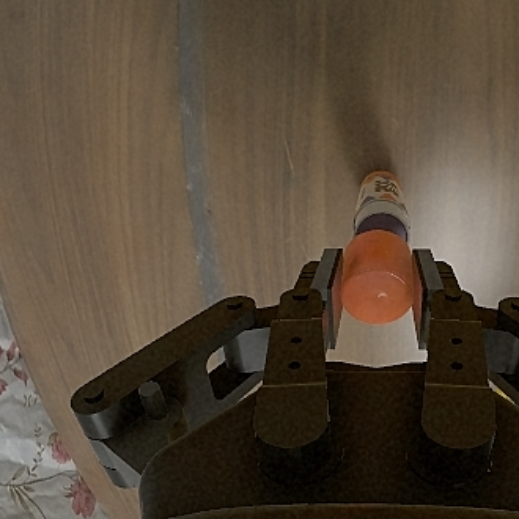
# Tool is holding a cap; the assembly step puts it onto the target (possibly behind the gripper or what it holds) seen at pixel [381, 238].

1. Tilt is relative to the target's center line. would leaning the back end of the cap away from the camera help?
no

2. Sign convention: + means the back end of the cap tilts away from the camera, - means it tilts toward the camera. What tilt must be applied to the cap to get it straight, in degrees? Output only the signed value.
-12.4

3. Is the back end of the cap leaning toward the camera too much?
No

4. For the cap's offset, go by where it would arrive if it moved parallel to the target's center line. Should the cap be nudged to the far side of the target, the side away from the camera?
No

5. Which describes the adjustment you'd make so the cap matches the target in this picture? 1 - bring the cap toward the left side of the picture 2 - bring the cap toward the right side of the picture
2

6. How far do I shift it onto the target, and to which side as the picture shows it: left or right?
2 mm to the right
